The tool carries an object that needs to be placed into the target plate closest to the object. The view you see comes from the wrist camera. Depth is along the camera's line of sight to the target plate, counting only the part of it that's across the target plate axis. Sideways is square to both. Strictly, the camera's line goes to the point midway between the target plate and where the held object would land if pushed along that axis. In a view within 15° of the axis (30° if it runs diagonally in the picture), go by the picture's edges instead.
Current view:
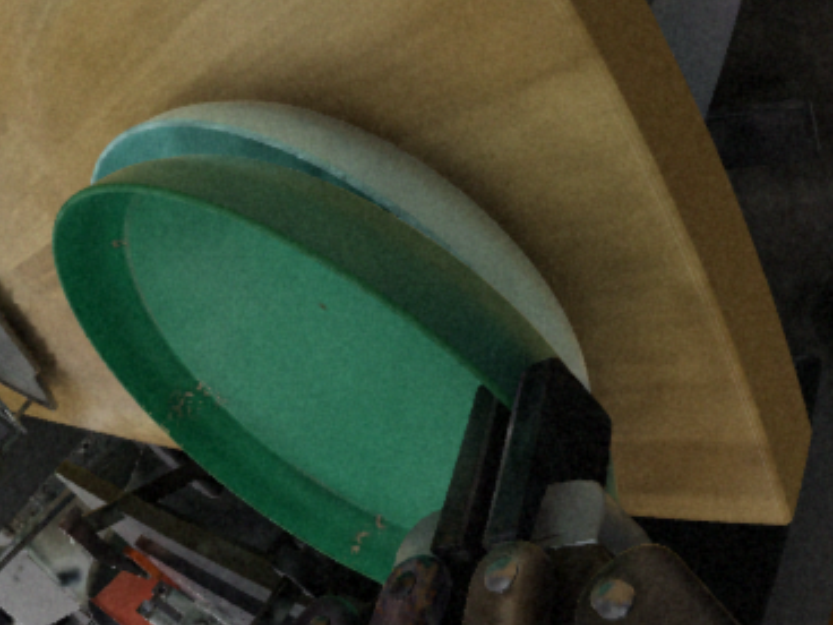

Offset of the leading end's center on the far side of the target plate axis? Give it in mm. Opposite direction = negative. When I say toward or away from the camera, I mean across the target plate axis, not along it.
-12.8

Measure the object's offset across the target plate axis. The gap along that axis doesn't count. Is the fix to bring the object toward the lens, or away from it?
Away from the lens, 12.8 mm.

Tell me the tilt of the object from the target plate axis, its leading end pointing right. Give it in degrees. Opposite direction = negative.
-1

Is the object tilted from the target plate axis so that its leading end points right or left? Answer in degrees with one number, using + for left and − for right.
1

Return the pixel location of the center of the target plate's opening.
[304, 376]

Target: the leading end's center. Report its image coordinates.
[340, 390]

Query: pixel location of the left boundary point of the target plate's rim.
[92, 206]

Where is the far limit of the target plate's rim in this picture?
[256, 446]

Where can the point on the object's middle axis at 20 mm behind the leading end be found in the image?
[302, 441]

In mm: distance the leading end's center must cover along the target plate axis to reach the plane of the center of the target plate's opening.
2.2 mm

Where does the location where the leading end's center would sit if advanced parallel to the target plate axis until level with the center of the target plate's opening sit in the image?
[344, 384]

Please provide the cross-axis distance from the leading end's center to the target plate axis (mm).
17.1 mm
